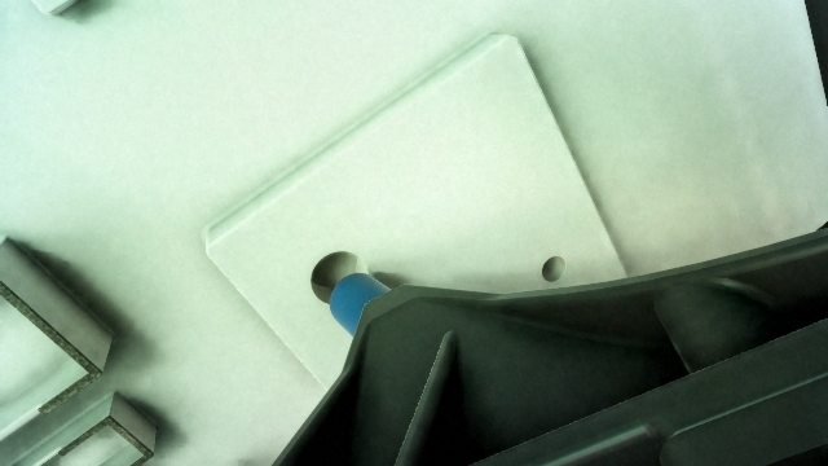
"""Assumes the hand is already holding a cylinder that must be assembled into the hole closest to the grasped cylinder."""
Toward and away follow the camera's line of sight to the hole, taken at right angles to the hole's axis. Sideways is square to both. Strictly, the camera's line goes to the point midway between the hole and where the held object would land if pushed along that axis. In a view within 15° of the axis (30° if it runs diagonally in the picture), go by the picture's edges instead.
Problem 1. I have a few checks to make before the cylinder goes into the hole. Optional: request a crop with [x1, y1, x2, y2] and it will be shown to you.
[260, 230, 390, 360]
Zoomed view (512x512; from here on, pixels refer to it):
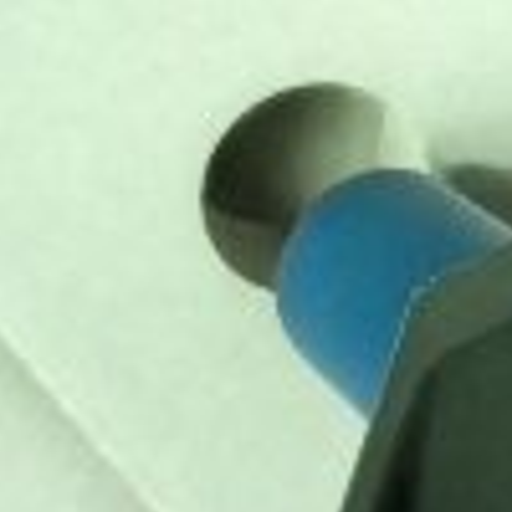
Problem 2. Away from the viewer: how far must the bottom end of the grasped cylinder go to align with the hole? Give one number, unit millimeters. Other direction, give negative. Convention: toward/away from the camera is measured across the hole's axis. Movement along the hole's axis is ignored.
-4
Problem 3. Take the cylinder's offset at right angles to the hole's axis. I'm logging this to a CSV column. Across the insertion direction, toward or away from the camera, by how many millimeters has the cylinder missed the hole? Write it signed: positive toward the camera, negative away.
-4
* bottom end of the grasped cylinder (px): (379, 274)
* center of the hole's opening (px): (316, 191)
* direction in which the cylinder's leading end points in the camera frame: [-0.45, -0.19, 0.87]
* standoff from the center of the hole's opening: 9 mm
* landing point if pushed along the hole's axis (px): (350, 225)
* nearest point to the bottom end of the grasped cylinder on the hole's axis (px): (343, 240)
